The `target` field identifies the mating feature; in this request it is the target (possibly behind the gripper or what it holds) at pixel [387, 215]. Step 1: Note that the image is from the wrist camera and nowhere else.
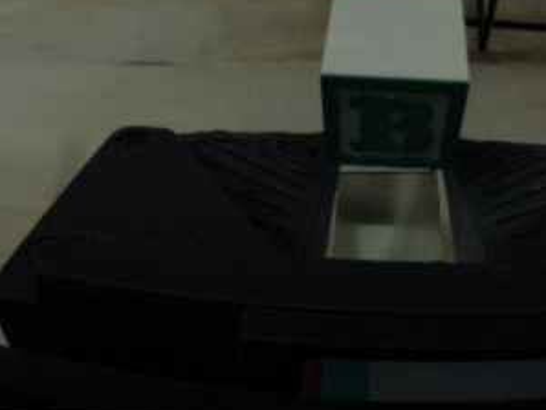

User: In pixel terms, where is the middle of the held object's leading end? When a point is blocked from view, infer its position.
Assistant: [391, 118]
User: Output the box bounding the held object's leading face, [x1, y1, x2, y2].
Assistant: [326, 71, 452, 170]
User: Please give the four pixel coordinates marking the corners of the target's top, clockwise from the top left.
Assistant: [336, 171], [437, 170], [444, 263], [332, 264]
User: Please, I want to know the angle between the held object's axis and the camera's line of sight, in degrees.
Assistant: 40
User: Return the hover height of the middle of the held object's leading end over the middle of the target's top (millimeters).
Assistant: 31
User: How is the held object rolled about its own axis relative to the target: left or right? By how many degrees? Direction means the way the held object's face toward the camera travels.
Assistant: 3° left
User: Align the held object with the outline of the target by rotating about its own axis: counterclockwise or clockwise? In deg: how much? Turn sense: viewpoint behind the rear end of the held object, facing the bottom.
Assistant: 3° counterclockwise
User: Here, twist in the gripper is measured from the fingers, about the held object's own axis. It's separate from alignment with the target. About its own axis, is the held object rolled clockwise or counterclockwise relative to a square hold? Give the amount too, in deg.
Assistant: 1° clockwise
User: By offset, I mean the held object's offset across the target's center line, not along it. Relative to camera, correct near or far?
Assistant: Near
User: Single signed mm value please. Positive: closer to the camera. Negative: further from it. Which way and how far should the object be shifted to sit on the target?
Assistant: 9
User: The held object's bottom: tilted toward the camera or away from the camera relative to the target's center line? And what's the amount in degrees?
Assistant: 1° toward
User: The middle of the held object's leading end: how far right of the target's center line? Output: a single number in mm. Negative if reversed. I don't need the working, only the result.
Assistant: 0
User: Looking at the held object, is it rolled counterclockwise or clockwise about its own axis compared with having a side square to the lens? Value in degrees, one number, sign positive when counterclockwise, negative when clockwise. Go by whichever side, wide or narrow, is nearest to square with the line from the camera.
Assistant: 1
